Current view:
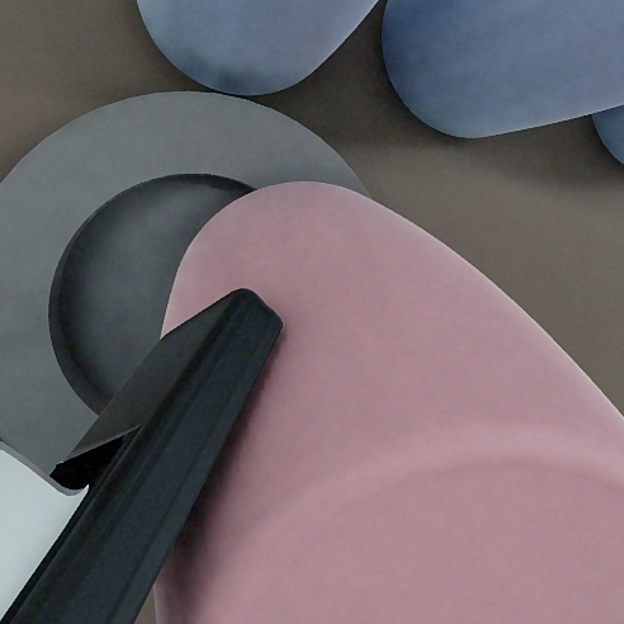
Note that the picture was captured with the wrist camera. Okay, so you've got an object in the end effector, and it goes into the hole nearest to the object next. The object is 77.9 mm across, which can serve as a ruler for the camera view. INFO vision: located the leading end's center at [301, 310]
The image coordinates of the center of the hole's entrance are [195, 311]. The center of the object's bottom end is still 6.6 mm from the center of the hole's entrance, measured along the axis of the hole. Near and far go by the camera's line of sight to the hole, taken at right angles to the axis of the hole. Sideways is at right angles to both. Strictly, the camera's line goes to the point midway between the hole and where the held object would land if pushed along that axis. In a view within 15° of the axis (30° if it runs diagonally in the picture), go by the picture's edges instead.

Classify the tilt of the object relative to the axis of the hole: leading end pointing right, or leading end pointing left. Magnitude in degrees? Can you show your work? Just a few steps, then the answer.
Leading end at [301, 310]
50 mm back along its center line: [337, 393]
If it were straight, that would be at [364, 376]
The difference has a component of 31.3 px left
At about 4.97 px/mm, that's 31.3 / 4.97 = 6.3 mm
Its tail end leans asin(6.3 / 50) = 7° that way, so its leading end points right
=> Right, 7°
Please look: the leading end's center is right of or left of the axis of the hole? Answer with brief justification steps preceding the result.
Leading end at [301, 310], hole at [195, 311]
Gap along the axis ≈ 6.6 mm
Pushed straight in, it lands at [296, 304]
Its miss has a component of 92.8 px right
Scale that way ≈ 3.25 px/mm
Offset = 92.8 / 3.25 = 28.6 mm
=> Right
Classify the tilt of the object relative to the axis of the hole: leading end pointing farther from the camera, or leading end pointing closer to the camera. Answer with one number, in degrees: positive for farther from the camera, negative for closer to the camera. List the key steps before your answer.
If it were straight, the object would be seen about 21° from end-on
It's seen about 21° from end-on
Its tail end leans 21 - 21 = 0°
=> 0
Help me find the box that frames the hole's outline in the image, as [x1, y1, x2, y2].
[48, 173, 326, 443]
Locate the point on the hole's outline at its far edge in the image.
[256, 423]
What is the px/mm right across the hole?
3.4
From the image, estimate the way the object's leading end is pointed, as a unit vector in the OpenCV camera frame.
[-0.07, -0.15, 0.99]
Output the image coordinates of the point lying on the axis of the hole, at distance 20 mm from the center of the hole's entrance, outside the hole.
[197, 332]
